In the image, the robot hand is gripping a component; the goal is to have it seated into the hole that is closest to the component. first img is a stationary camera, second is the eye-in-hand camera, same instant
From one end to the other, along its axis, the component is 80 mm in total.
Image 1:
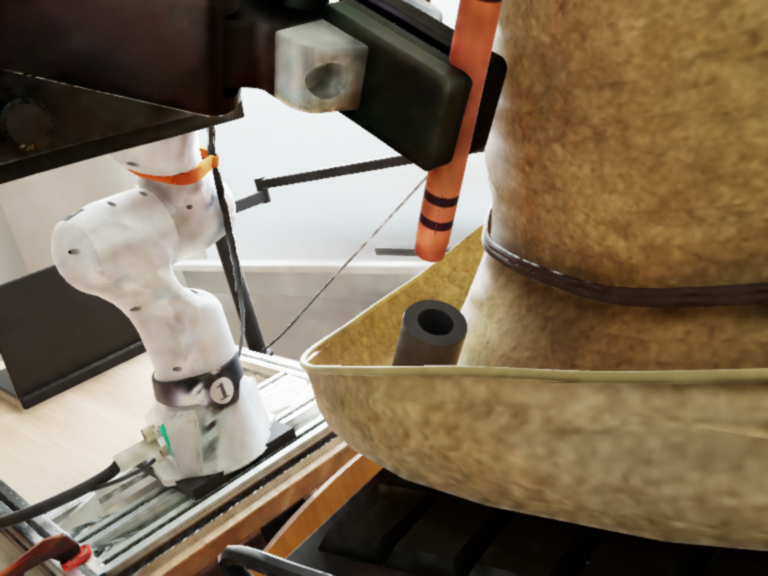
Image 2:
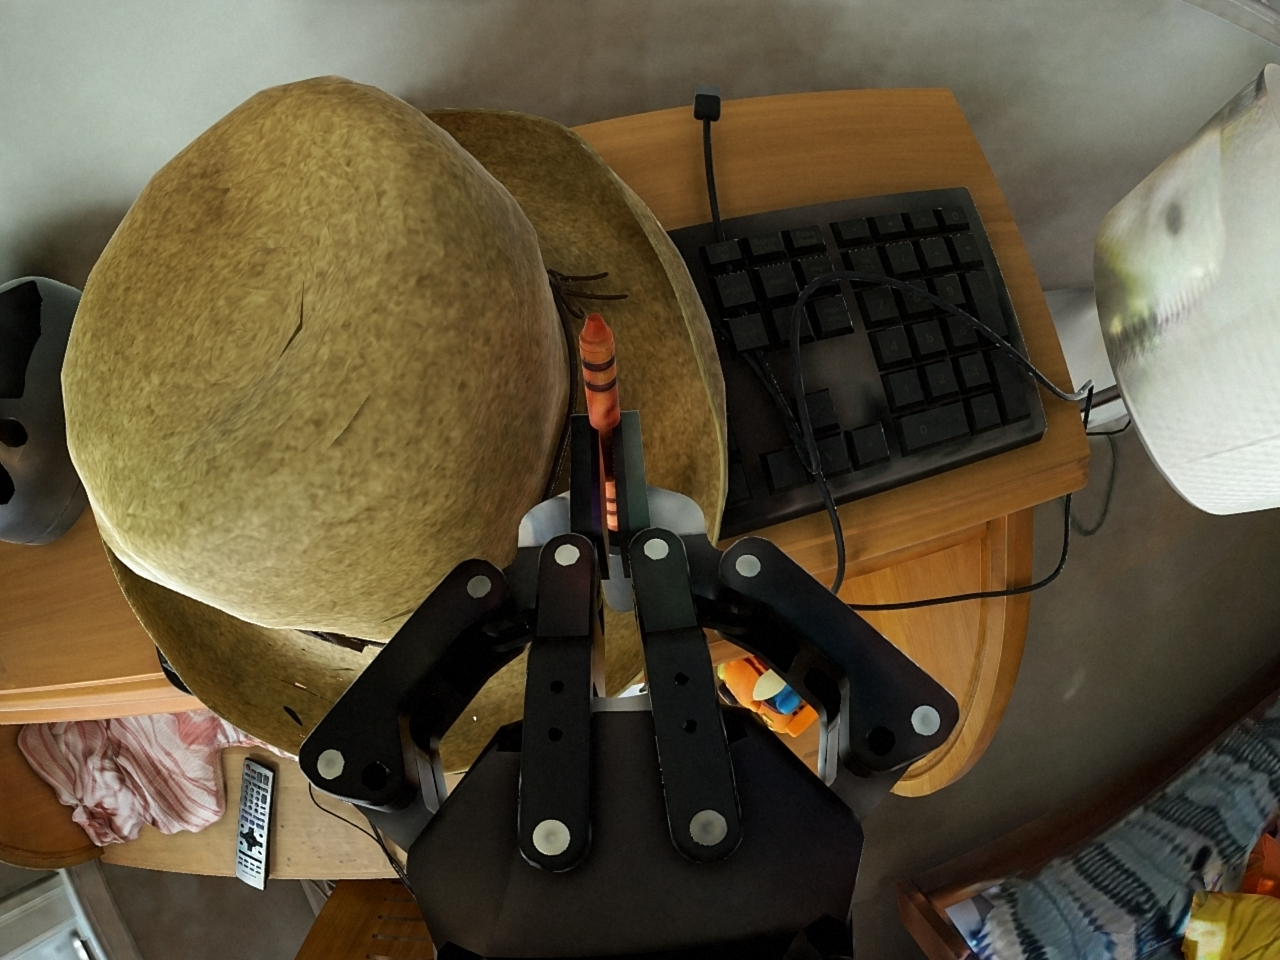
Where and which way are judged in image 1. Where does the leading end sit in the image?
(429,253)
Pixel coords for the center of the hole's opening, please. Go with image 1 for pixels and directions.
(435,321)
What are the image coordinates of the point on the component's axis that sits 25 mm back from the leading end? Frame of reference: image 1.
(448,161)
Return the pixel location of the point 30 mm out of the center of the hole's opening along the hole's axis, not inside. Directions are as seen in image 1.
(461,226)
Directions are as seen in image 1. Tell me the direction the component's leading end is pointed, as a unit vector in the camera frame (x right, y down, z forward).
[-0.12, 0.76, 0.64]
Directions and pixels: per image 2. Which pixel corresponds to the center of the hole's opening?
(617,535)
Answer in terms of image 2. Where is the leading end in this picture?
(616,521)
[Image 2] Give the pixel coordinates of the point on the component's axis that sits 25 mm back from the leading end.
(610,472)
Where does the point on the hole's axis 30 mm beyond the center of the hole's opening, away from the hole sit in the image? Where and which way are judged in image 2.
(611,480)
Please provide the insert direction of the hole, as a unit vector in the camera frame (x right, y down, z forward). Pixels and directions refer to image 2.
[0.03, 0.63, 0.78]
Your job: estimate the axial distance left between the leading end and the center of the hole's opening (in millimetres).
18
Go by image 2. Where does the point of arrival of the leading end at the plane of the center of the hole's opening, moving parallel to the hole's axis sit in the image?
(619,551)
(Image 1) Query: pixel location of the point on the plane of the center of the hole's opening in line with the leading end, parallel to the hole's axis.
(416,307)
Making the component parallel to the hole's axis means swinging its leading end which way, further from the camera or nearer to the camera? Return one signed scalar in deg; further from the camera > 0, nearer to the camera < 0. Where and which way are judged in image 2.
-2
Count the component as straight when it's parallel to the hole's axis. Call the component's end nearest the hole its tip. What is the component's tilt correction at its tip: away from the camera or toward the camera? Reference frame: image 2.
The tip needs 2° toward the camera.
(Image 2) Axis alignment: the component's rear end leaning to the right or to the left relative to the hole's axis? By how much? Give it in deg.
0°
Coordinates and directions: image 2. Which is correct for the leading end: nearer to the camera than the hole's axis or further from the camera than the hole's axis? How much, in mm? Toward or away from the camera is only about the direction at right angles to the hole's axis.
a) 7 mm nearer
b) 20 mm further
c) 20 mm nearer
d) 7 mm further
a
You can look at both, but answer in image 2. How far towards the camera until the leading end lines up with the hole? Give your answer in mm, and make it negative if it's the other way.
-7
